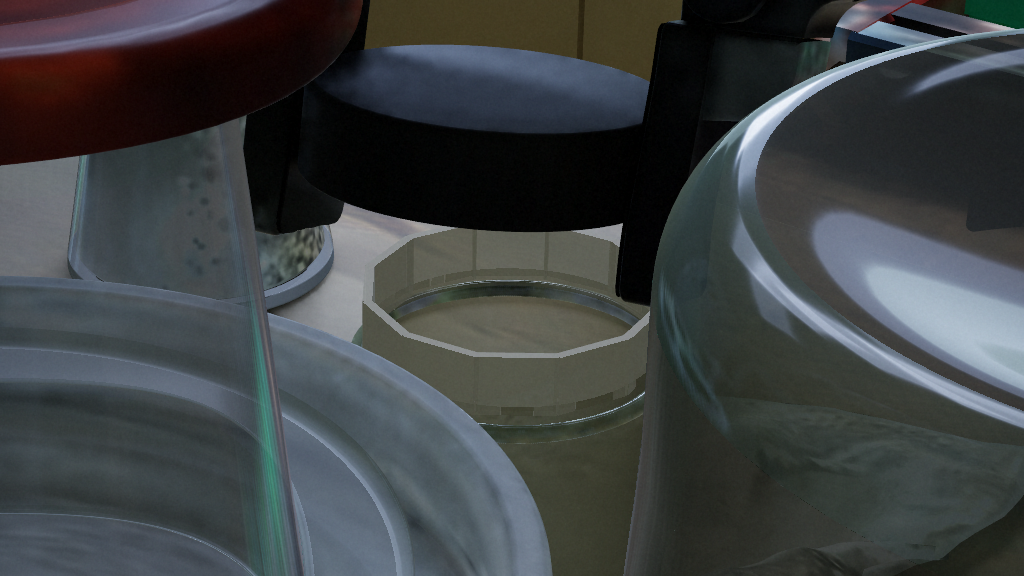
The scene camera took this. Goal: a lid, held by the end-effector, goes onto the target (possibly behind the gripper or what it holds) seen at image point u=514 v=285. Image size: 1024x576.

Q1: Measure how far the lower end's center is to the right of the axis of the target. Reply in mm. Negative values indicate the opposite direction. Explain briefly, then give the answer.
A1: Lower end at [482, 179], target at [514, 285]
Gap along the axis ≈ 21.5 mm
Pushed straight on, it lands at [479, 317]
Its miss has a component of 33.6 px to the left
Scale that way ≈ 6.98 px/mm
Offset = 33.6 / 6.98 = 4.8 mm
Final answer: -4.8

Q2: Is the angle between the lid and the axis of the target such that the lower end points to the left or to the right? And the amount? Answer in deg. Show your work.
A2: Lower end at [482, 179]
10 mm back along its center line: [489, 108]
If it were straight, that would be at [484, 112]
The difference has a component of 4.6 px to the right
At about 7.38 px/mm, that's 4.6 / 7.38 = 0.6 mm
Its tail end leans asin(0.6 / 10) = 3° that way, so its lower end points to the left
Final answer: Left, 3°

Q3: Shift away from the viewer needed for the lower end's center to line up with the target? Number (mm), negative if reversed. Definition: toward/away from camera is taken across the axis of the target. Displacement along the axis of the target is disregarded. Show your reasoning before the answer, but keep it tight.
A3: Lower end at [482, 179], target at [514, 285]
Gap along the axis ≈ 21.5 mm
Pushed straight on, it lands at [479, 317]
Its miss has a component of 33.6 px toward the viewer
Scale that way ≈ 3.22 px/mm
Offset = 33.6 / 3.22 = 10.4 mm
Final answer: 10.4

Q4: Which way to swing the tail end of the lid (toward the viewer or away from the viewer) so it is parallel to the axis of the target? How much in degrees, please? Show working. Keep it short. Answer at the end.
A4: Lower end at [482, 179]
10 mm back along its center line: [489, 108]
If it were straight, that would be at [484, 112]
The difference has a component of 4.1 px away from the viewer
At about 2.88 px/mm, that's 4.1 / 2.88 = 1.4 mm
Its tail end leans asin(1.4 / 10) = 8° that way, so its lower end points toward the viewer
Final answer: Toward, 8°
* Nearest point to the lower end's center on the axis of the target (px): [518, 149]
